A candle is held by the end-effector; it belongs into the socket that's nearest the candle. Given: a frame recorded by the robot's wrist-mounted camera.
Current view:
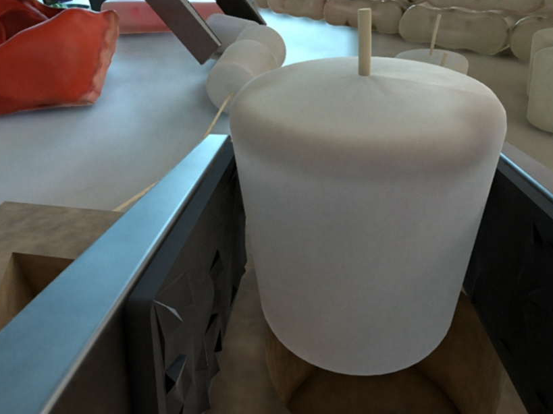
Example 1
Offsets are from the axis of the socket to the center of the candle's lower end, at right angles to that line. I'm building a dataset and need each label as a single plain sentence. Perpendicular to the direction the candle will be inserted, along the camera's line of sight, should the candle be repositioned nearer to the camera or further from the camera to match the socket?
It should be repositioned nearer to the camera.
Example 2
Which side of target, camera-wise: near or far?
Far.
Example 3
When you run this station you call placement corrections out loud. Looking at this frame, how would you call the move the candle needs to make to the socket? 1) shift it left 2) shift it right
2
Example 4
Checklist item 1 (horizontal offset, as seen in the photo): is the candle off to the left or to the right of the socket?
Left
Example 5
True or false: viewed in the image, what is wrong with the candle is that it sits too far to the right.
False
